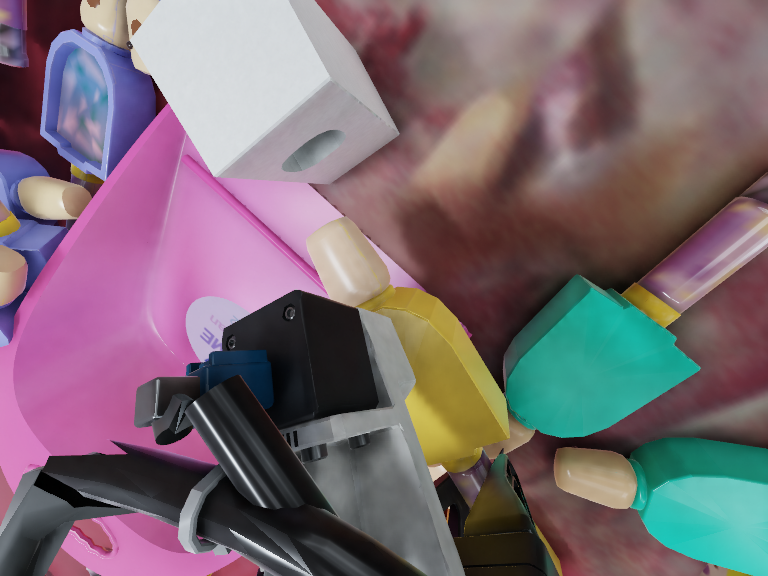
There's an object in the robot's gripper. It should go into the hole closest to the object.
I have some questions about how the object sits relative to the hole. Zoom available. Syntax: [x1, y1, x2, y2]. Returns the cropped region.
[180, 20, 580, 420]
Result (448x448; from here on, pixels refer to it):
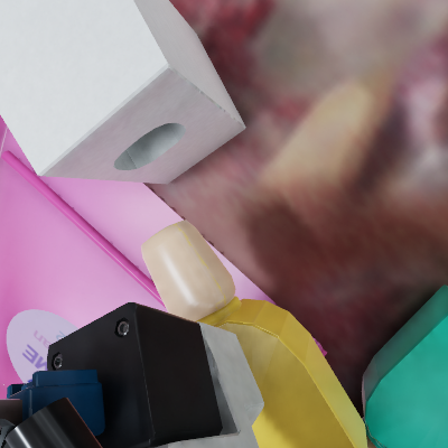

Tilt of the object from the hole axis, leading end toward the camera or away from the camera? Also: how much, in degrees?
toward, 1°

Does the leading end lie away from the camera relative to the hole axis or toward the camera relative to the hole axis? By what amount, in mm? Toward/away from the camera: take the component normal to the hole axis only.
away, 3.4 mm

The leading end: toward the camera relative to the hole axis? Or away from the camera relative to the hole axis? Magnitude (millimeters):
away, 3.4 mm

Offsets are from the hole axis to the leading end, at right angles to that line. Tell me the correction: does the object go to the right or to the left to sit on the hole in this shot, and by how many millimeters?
To the right, 11.3 millimeters

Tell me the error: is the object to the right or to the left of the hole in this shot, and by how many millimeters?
To the left, 11.3 millimeters
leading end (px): [162, 230]
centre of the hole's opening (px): [150, 148]
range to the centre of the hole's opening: 14.2 cm
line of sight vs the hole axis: 71°
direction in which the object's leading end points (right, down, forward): [-0.50, -0.85, -0.14]
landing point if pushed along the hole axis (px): [125, 166]
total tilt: 1°
